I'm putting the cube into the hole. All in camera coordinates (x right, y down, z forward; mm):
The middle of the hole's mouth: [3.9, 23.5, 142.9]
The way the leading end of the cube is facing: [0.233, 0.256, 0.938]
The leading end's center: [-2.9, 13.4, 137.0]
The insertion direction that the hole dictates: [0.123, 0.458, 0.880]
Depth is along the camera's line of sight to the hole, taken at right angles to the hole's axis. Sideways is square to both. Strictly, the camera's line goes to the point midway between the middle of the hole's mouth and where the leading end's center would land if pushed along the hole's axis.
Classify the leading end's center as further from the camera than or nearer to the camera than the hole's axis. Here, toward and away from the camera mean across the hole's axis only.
further

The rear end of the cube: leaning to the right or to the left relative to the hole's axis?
left

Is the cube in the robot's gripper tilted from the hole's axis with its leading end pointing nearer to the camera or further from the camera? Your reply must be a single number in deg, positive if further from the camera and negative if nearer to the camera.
9

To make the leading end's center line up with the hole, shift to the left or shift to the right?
right
